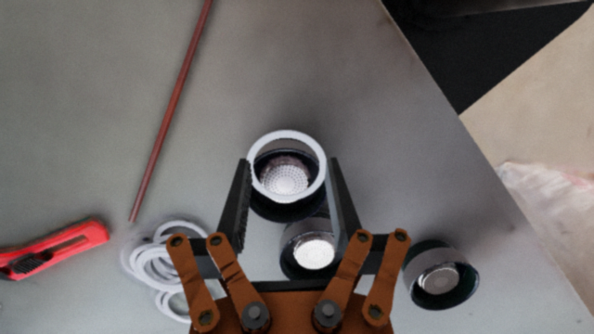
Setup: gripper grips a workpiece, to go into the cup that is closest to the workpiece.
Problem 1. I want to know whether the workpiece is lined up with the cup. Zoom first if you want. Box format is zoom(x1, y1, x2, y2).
zoom(200, 40, 430, 270)
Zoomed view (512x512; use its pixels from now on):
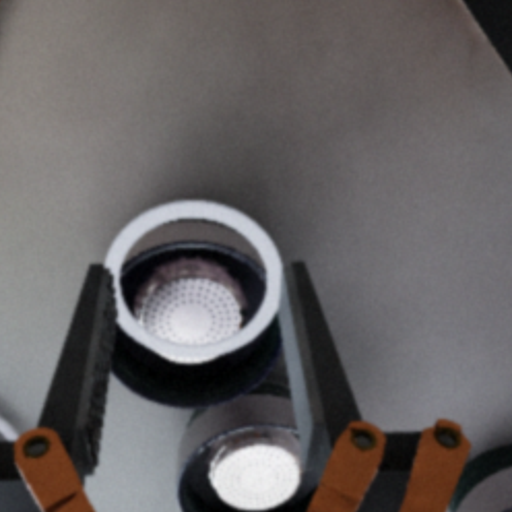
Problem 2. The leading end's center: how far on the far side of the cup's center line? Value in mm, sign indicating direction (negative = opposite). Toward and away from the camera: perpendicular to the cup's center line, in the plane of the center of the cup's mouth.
-20.9
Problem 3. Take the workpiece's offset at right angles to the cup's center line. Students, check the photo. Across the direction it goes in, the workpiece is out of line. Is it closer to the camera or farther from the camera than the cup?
Closer
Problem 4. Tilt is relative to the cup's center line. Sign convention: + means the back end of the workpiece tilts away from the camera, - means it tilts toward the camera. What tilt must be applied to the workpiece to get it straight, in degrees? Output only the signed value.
-5
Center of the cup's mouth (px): [191, 331]
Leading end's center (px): [193, 283]
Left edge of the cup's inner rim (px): [98, 333]
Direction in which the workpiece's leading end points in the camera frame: [-0.02, -0.50, 0.87]
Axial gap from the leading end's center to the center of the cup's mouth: 4.9 mm
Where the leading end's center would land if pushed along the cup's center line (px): [193, 277]
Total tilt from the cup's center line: 5 deg
